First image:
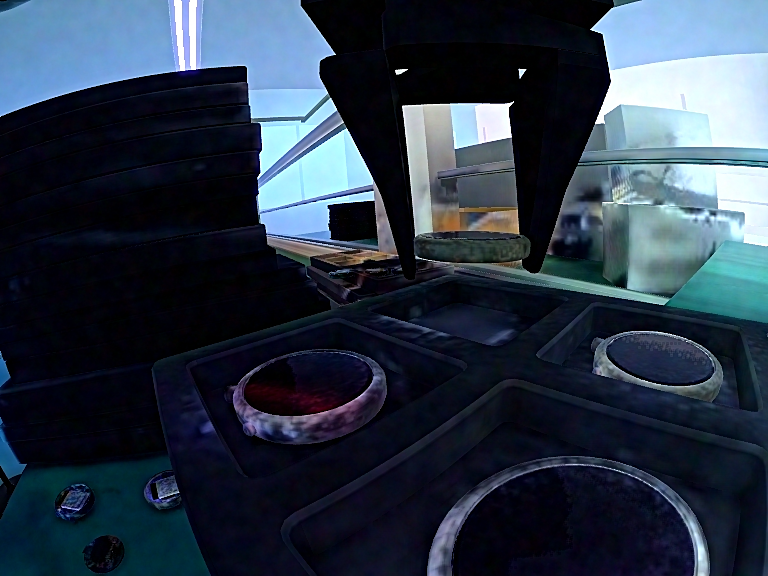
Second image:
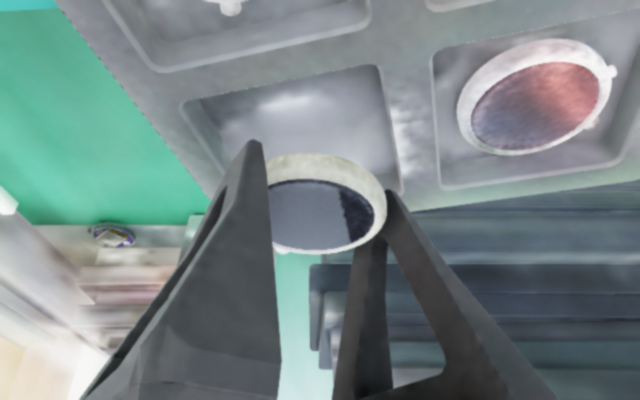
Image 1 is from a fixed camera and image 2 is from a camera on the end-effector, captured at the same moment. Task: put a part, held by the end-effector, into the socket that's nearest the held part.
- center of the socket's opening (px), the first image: (470, 303)
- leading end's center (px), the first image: (471, 256)
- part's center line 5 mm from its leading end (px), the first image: (471, 243)
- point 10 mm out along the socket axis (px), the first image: (470, 280)
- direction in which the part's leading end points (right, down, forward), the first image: [0.04, 0.97, 0.24]
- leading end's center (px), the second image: (311, 197)
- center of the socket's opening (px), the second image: (304, 155)
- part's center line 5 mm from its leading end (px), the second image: (310, 210)
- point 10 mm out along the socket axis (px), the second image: (303, 179)
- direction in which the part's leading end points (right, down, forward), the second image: [0.04, -0.81, 0.59]
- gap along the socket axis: 20.6 mm
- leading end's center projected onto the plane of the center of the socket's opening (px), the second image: (311, 147)
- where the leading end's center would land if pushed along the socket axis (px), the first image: (472, 307)
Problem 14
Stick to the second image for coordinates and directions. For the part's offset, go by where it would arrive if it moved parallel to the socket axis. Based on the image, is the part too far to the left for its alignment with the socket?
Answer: No
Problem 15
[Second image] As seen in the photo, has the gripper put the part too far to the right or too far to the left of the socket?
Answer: It has put it too far to the right.
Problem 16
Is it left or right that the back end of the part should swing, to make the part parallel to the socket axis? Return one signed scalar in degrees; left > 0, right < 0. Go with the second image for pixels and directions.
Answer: -2
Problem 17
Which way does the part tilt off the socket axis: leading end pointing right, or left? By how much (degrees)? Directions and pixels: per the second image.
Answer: right, 2°
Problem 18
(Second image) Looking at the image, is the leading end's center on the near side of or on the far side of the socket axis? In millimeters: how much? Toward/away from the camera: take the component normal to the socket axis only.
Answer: near side, 4.6 mm
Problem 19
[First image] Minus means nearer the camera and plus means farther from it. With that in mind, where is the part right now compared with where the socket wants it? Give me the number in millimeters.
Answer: -5.3 mm
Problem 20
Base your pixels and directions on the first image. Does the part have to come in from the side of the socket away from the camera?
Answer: No
